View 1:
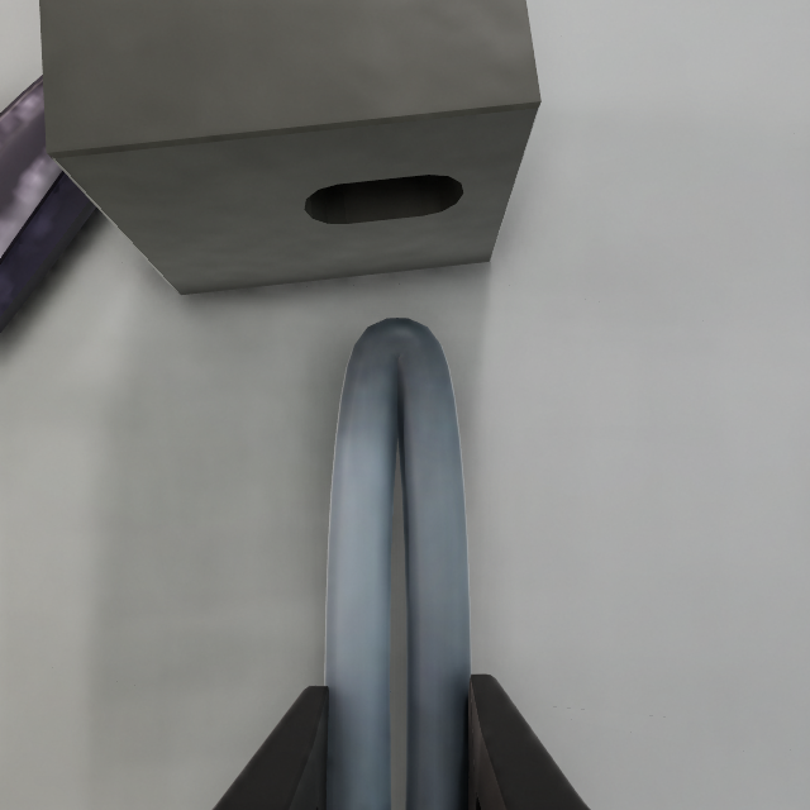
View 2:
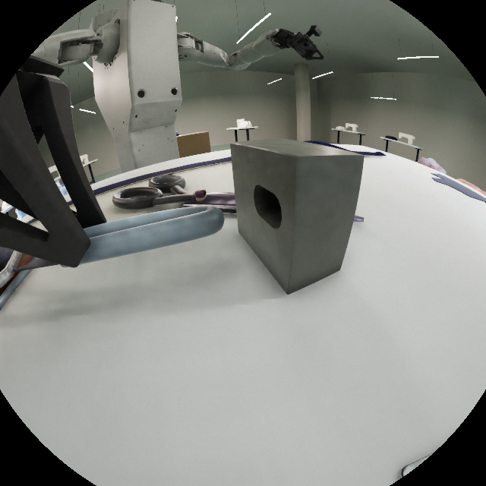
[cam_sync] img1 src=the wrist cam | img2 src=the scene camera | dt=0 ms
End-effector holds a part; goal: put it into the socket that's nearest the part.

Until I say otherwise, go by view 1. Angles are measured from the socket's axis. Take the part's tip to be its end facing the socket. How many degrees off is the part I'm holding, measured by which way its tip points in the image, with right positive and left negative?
6.2°
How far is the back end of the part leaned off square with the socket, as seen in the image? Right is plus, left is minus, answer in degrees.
-6.2°
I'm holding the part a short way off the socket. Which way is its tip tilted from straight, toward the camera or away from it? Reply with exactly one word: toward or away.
away
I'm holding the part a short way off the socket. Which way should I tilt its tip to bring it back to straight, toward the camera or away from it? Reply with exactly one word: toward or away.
toward
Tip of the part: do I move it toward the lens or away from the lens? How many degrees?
Toward the lens, 2.6°
